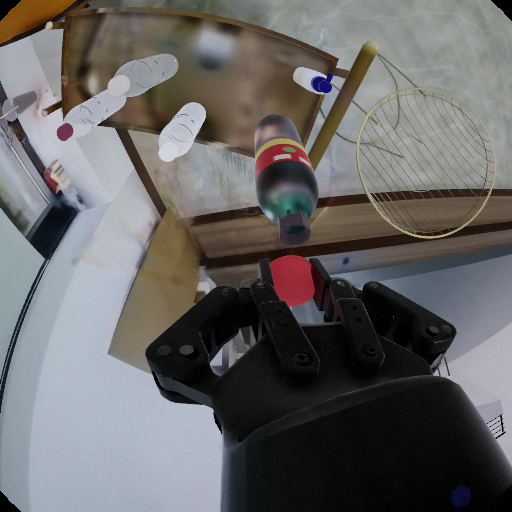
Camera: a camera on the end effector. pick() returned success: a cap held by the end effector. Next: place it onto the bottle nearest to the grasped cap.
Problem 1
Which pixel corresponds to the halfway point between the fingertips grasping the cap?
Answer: (287, 270)
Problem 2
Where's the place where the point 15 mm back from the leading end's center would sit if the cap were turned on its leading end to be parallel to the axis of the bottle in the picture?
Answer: (291, 289)
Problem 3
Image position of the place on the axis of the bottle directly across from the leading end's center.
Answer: (300, 269)
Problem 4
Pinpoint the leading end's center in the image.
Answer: (288, 271)
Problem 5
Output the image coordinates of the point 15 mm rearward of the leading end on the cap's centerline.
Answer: (291, 288)
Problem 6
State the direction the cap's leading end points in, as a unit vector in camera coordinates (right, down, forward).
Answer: [-0.03, -0.72, 0.69]
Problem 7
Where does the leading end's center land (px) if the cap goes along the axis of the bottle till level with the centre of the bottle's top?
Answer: (284, 236)
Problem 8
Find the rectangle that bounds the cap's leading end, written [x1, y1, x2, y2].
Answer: [265, 254, 311, 285]
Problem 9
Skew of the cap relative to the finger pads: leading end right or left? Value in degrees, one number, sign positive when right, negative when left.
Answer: -0.1
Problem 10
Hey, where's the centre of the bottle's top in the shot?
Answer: (294, 235)
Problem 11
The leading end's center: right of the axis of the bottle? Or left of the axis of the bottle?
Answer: left
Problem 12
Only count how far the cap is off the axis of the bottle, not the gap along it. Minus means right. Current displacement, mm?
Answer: 8.5 mm
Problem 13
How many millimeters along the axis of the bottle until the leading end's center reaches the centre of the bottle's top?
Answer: 33.7 mm
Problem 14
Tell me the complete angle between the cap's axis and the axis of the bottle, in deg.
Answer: 4.3
